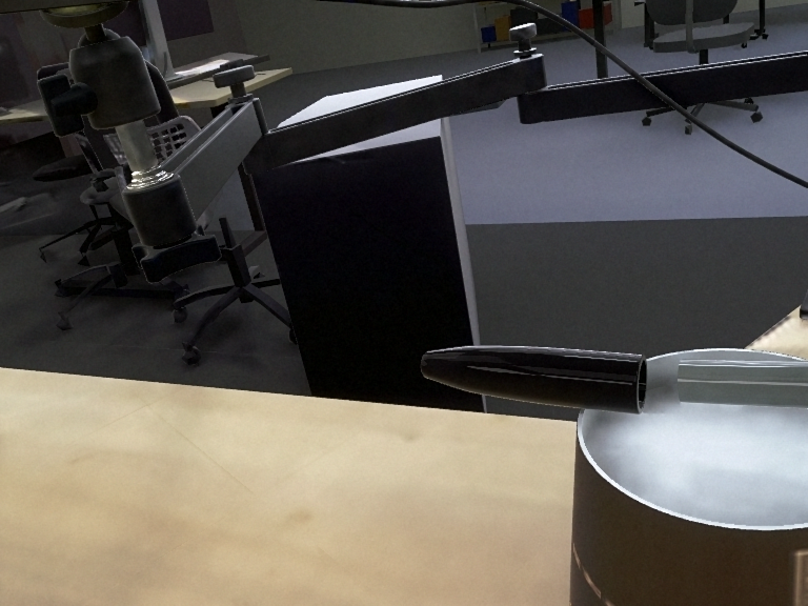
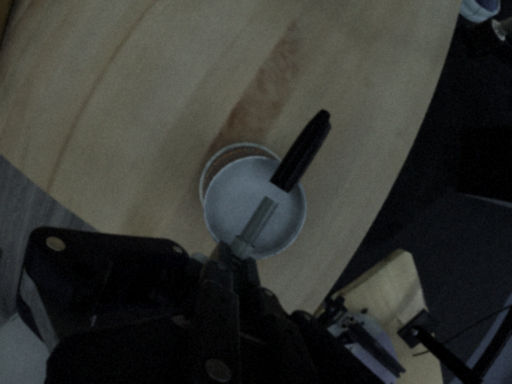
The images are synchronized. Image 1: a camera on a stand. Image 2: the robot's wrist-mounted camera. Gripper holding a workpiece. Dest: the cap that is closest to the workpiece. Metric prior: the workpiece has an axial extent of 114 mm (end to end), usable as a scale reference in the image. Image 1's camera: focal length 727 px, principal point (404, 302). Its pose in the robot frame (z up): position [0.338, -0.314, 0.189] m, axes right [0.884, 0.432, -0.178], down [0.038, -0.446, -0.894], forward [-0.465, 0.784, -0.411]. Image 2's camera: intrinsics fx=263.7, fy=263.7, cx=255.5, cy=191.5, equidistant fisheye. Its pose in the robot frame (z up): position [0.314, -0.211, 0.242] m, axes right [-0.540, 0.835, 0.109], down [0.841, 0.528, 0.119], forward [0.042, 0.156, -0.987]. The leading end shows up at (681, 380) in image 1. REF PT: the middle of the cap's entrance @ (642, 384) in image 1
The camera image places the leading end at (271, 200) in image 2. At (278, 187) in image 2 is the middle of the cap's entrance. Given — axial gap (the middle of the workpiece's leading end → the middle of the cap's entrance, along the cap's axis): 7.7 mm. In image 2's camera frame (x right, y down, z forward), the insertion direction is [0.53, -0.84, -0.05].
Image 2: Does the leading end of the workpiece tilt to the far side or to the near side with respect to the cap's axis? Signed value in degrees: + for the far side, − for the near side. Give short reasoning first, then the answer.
If it were straight, the workpiece would be seen about 93° from end-on
It's seen about 88° from end-on
Its back end leans 93 - 88 = 5° to the near side, so its leading end points to the far side
Answer: +5
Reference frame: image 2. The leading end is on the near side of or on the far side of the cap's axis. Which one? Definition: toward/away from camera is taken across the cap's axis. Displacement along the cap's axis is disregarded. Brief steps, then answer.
Image 2: leading end at (271, 200), cap at (278, 187)
Image 1: leading end at (681, 380), cap at (642, 384)
Let g be the gap along the axis, d the offset away from image 2's camera, and s the offset to the right in image 2
s ≈ 0.6 mm
In image 2 it looks 7.7 mm out along the axis: 1.0 g + 0.01 d = 7.7
In image 1 it looks -1.5 mm across the axis (down is positive): 0.7 d - 0.72 s = -1.5
Solving: g = 7.7 mm, d = -1.5 mm
Answer: near side
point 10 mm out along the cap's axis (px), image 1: (693, 388)
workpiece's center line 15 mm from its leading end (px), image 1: (762, 383)
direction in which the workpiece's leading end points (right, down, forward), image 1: [-0.87, 0.02, 0.50]
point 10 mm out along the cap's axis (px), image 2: (268, 202)
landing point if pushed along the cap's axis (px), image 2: (279, 188)
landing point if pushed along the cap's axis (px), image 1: (642, 377)
